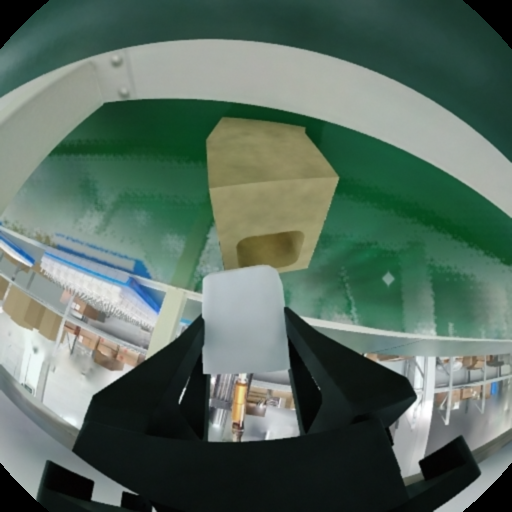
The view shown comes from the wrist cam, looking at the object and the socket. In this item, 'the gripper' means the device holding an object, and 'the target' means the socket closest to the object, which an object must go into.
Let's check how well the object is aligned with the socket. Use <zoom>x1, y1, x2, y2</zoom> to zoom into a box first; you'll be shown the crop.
<zoom>60, 160, 320, 420</zoom>
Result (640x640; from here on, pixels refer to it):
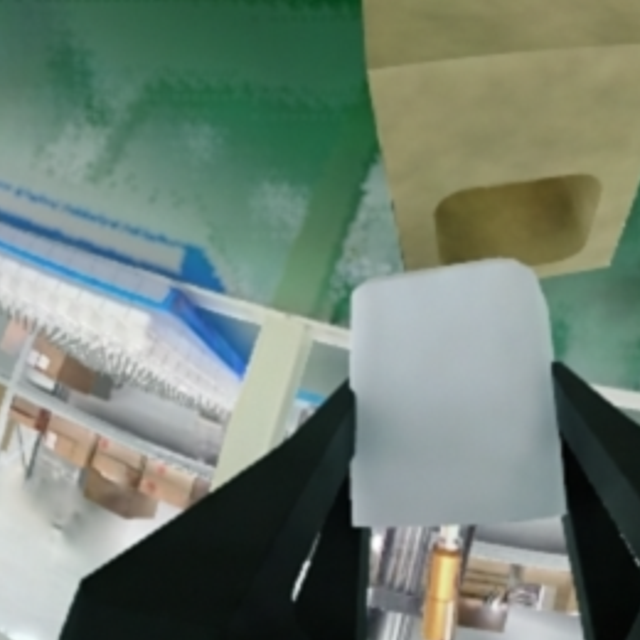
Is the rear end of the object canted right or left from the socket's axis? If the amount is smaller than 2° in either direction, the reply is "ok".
left
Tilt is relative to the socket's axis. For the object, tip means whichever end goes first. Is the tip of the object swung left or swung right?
It's swung right.
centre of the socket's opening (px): (517, 230)
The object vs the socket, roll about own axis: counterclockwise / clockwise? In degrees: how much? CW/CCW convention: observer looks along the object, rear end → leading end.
counterclockwise, 15°
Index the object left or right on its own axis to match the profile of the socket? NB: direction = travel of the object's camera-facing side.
right
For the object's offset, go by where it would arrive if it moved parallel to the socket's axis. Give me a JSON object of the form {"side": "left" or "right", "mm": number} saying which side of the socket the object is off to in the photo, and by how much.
{"side": "left", "mm": 17}
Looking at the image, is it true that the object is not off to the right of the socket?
Yes
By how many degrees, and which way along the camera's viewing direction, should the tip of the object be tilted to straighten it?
5° away from the camera
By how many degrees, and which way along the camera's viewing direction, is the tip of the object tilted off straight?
5° toward the camera
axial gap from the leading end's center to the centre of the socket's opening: 16 mm
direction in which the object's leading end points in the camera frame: [-0.07, -0.88, 0.47]
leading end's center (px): (454, 296)
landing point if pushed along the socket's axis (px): (443, 234)
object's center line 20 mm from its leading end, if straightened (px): (471, 383)
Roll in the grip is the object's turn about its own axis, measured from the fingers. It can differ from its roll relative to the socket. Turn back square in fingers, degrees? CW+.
+15°
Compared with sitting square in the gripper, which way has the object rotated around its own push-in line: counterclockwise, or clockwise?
It has rotated counterclockwise, by 15 degrees.
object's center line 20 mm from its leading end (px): (459, 387)
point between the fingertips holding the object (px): (458, 389)
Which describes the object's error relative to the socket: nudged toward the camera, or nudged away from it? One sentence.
It's nudged toward the camera.
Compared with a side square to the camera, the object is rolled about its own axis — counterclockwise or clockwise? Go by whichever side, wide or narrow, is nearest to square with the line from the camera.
counterclockwise
